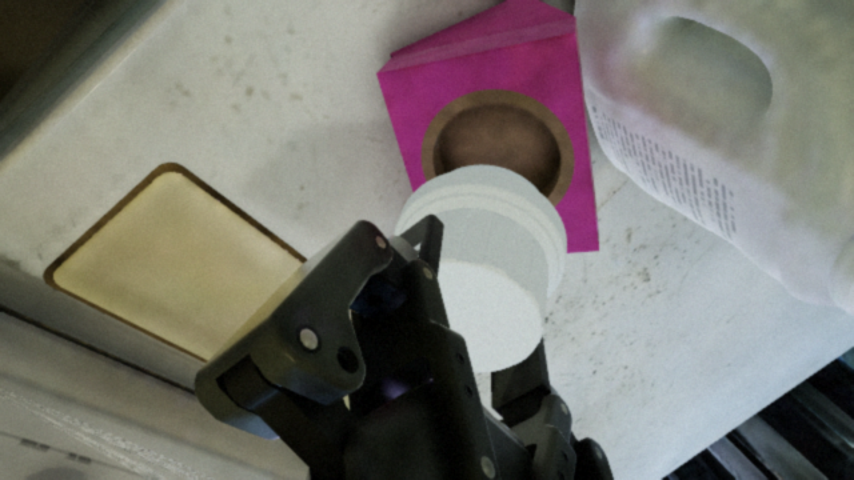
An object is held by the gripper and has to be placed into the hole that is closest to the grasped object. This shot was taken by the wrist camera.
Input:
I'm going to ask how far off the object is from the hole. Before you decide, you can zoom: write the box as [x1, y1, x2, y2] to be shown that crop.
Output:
[350, 0, 760, 410]
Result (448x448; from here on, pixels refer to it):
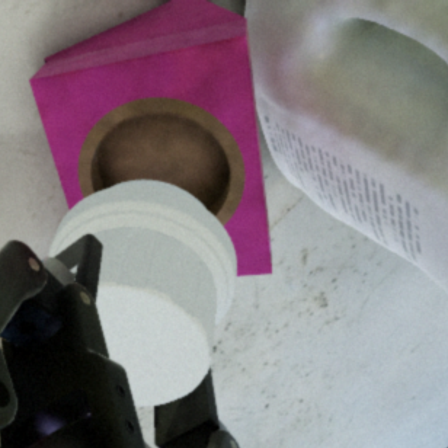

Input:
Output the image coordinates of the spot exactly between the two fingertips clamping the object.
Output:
[130, 304]

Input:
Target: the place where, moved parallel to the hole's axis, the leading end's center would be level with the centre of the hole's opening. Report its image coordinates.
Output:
[155, 212]

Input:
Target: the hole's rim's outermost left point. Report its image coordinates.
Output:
[91, 161]

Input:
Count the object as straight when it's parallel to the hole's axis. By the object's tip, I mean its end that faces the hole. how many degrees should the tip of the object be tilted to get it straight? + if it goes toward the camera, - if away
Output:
-2°

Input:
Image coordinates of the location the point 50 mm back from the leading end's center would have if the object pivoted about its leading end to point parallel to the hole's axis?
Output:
[126, 316]

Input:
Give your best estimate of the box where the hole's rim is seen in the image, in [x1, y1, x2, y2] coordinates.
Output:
[90, 112, 230, 237]

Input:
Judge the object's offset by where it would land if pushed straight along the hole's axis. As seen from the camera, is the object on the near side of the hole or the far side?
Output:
far

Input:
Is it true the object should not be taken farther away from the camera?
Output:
Yes

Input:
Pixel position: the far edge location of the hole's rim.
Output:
[143, 235]

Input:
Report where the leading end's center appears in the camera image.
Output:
[147, 240]

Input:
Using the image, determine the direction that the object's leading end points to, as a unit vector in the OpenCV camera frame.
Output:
[0.22, -0.60, 0.77]

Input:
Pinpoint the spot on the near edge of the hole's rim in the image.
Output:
[176, 114]

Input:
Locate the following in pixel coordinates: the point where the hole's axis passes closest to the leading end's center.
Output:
[151, 204]

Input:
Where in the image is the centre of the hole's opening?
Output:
[158, 179]

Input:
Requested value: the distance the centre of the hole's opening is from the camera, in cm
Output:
25.5 cm

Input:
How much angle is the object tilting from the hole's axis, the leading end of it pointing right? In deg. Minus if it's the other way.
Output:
-1
